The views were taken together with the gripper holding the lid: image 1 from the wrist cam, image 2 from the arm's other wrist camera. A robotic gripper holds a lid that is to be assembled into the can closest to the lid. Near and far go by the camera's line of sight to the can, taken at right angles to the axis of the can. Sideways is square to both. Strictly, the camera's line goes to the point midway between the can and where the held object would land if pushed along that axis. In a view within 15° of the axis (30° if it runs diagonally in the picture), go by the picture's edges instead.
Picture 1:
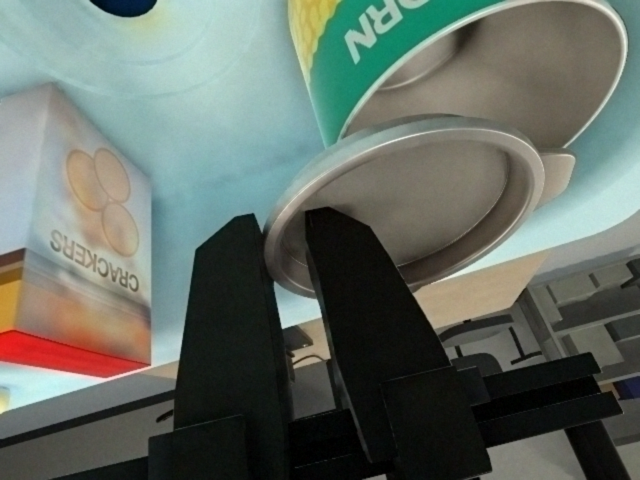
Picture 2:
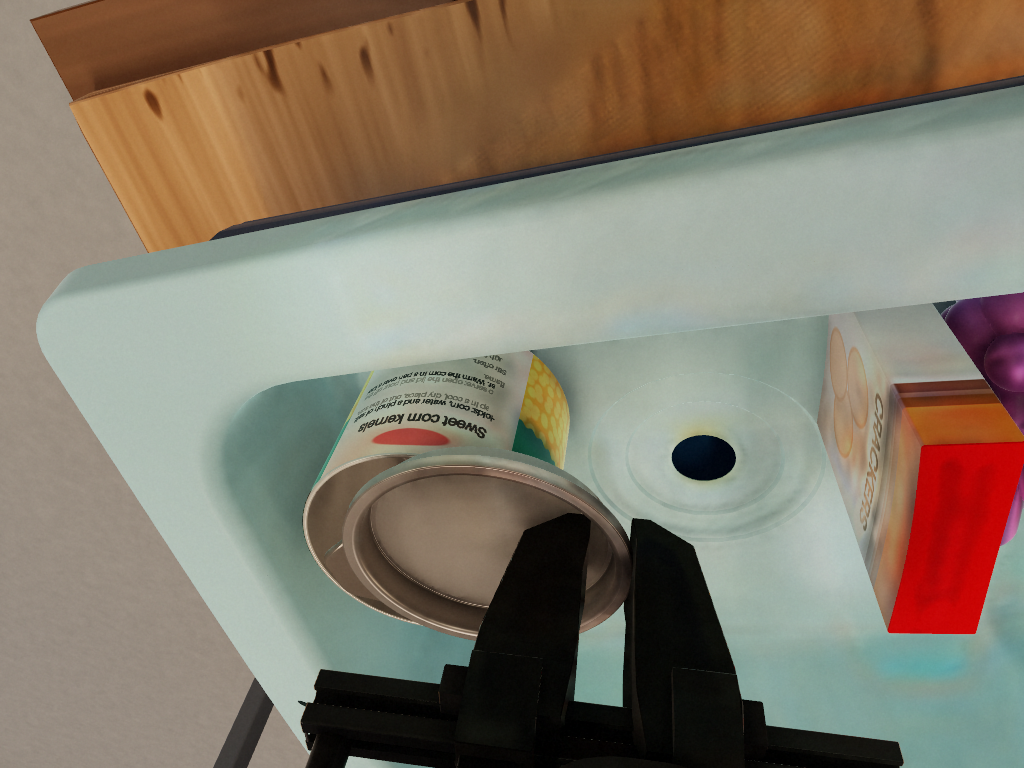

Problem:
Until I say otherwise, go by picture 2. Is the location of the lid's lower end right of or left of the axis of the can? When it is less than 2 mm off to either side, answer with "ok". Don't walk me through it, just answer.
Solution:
right
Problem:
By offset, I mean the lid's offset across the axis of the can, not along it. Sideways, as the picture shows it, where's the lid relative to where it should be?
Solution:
Too far right
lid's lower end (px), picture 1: (390, 208)
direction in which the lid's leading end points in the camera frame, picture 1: [-0.20, -0.82, 0.54]
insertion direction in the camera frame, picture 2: [0.15, -0.58, 0.80]
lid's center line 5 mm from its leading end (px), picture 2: (487, 550)
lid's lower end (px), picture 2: (491, 532)
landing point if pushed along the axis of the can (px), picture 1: (384, 192)
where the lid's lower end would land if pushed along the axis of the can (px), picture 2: (494, 516)
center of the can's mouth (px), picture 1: (469, 140)
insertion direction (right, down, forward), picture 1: [-0.22, -0.86, 0.46]
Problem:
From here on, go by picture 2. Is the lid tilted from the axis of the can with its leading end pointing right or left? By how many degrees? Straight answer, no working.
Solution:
2° left
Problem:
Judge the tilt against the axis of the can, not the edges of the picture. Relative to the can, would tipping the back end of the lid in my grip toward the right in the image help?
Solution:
No
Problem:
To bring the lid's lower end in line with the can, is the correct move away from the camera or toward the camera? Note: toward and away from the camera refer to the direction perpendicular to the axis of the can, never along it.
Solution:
away
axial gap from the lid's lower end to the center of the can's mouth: 4.8 mm
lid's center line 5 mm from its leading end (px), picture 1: (396, 225)
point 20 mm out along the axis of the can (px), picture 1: (511, 218)
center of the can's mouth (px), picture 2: (424, 549)
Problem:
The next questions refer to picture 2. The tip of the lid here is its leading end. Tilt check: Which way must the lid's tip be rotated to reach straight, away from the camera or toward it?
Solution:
The tip must be rotated 5° away from the camera.
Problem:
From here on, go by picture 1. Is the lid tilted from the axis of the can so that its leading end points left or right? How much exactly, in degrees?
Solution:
1° left
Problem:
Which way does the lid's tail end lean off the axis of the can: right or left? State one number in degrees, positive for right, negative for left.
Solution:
+1
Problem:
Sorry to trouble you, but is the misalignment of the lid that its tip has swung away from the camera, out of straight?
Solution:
Yes
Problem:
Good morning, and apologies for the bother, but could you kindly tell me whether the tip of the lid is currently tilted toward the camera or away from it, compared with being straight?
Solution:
Away
